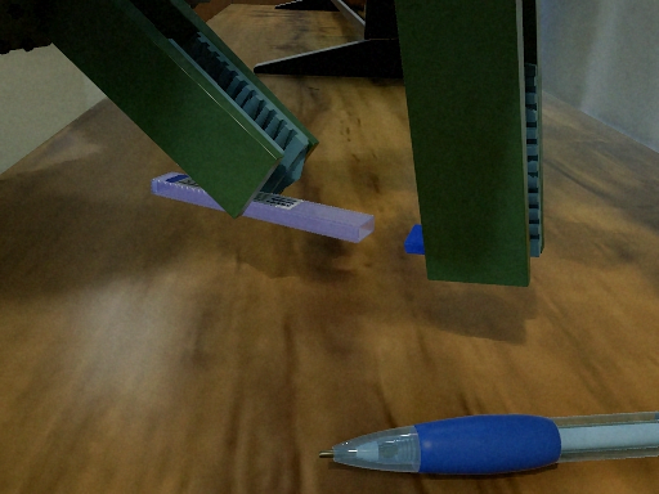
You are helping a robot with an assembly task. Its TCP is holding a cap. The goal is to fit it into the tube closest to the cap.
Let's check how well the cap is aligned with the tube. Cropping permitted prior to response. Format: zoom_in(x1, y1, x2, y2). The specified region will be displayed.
zoom_in(320, 180, 450, 310)
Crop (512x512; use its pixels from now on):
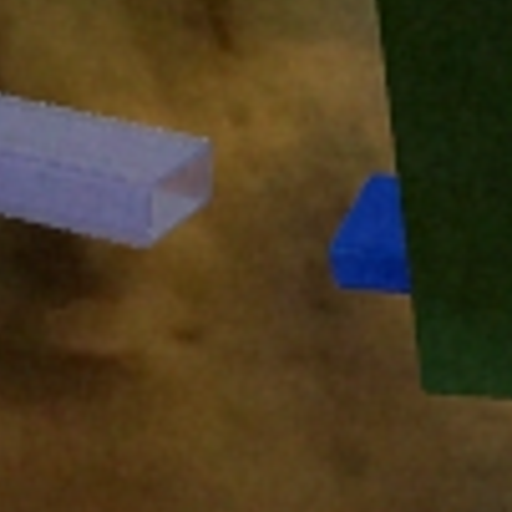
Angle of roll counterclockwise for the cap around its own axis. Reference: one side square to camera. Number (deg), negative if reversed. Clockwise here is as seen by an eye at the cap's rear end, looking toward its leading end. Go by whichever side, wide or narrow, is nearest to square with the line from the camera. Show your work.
Across its leading end, its midline runs from x=348, y=208 to x=356, y=252
Square to the camera, that would run from x=354, y=203 to x=350, y=256
So it's rolled about 35° counterclockwise
Answer: 35
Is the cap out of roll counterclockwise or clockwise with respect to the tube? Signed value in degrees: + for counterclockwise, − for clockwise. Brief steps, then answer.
Across its leading end, its midline runs from x=348, y=208 to x=356, y=252
Matched to the tube, that would run from x=351, y=205 to x=354, y=255
So it's rolled about 15° counterclockwise
Answer: 15
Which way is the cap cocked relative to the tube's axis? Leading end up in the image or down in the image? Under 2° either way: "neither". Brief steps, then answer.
Leading end at x=352, y=230
10 mm back along its center line: x=499, y=239
If it were straight, that would be at x=497, y=263
The difference has a component of 24.0 px up in the image
At about 15.57 px/mm, that's 24.0 / 15.57 = 1.5 mm
Its rear end leans asin(1.5 / 10) = 9° that way, so its leading end points down in the image
Answer: down
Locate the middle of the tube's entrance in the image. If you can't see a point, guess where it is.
x=180, y=193
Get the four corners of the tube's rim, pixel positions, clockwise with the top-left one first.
x=151, y=189, x=211, y=147, x=208, y=198, x=148, y=241
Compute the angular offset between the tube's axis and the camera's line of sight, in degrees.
68°
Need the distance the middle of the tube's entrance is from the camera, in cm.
18.1 cm
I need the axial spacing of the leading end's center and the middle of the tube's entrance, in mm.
12.5 mm
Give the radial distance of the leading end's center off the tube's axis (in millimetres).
0.2 mm
